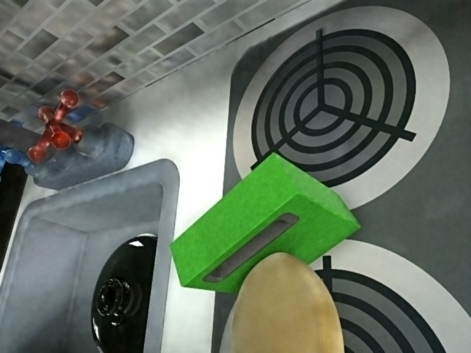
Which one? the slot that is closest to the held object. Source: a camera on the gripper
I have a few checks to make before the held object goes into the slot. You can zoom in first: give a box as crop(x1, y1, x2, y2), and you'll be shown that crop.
crop(160, 163, 350, 353)
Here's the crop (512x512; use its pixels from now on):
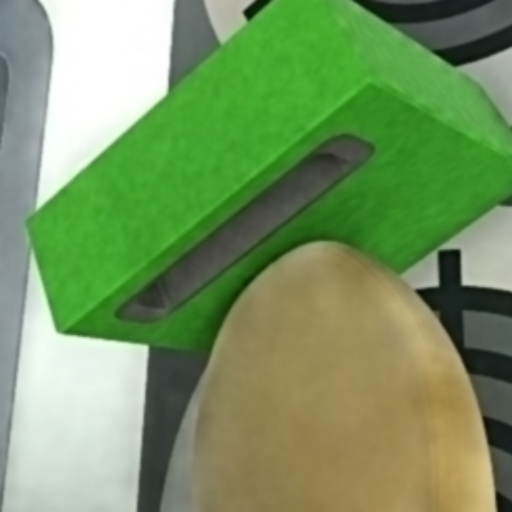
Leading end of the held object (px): (279, 266)
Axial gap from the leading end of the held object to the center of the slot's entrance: 1.4 mm

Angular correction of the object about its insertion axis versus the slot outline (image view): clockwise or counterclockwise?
clockwise
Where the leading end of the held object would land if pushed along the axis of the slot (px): (275, 258)
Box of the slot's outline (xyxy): [128, 149, 357, 310]
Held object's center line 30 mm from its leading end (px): (330, 470)

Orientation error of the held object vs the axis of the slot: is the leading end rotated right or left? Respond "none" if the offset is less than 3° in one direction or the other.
Right

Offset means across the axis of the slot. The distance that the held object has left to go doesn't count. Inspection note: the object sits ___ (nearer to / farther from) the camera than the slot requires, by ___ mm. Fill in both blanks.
Farther from, 11.4 mm

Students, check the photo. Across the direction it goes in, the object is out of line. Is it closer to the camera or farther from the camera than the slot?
Farther
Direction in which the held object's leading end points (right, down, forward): [-0.15, -0.66, 0.74]

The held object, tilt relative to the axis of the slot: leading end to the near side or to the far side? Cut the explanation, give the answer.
Far side
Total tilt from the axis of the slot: 13.8°
